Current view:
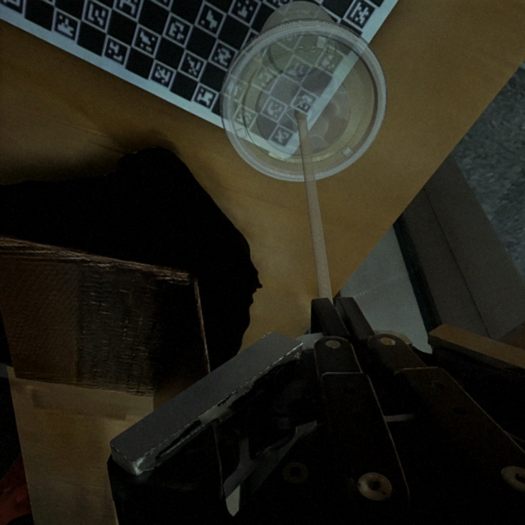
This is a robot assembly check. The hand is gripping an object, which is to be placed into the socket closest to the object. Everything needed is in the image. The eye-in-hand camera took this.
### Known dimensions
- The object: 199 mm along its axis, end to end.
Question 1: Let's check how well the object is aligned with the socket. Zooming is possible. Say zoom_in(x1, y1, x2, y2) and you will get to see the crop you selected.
zoom_in(250, 80, 350, 180)
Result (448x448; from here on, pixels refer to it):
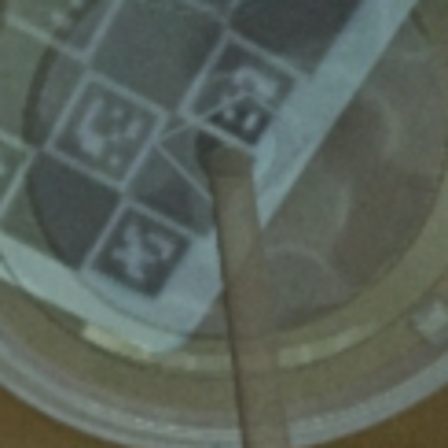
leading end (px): (229, 162)
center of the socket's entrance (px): (228, 159)
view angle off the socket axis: 27°
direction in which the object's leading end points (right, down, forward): [-0.04, -0.85, 0.52]
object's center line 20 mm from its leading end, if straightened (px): (238, 236)
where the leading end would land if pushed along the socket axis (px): (228, 157)
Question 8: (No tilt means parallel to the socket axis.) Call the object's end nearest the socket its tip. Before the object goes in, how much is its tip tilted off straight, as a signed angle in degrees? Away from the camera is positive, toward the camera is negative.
-13°
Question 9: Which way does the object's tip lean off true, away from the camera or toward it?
Toward
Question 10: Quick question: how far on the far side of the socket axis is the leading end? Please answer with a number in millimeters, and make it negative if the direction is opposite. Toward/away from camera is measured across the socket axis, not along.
0
